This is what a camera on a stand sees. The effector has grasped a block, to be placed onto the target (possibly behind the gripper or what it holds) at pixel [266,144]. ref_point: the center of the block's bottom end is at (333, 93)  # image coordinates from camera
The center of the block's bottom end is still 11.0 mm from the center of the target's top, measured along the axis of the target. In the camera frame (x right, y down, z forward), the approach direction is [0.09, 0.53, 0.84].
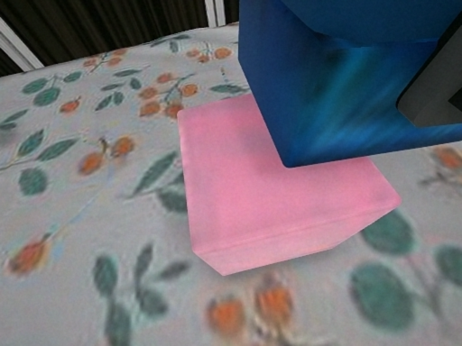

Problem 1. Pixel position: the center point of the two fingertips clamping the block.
(356, 40)
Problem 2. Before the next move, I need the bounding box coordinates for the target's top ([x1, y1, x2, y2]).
[175, 77, 406, 255]
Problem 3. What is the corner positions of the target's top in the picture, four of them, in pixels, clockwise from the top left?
(175, 108), (310, 77), (406, 201), (191, 255)
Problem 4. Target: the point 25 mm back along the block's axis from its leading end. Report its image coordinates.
(370, 15)
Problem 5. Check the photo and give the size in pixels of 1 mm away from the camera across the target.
1.9
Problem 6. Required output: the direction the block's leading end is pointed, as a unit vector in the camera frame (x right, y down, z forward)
[-0.01, 0.57, 0.82]
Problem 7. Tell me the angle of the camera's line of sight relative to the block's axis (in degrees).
60.4°
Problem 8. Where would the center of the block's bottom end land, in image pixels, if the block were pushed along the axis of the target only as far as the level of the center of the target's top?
(324, 115)
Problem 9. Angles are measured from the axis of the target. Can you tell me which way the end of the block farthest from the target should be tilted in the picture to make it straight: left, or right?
Left
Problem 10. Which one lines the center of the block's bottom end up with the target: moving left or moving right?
Left
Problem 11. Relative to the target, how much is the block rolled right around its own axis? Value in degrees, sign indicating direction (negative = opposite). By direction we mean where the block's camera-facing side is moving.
-1.5
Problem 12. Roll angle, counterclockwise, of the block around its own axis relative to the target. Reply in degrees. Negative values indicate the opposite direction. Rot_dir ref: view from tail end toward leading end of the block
-1.5
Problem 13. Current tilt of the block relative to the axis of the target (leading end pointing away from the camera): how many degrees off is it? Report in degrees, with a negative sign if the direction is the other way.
-4.5
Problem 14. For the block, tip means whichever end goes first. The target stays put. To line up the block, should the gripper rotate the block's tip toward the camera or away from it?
Rotate the tip 4.5° away from the camera.
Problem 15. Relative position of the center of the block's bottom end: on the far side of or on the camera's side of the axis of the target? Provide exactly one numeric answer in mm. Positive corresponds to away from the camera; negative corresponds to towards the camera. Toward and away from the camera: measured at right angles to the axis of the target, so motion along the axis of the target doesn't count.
+22.4
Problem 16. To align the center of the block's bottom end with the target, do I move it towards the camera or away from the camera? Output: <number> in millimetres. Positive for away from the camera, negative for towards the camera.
-22.4
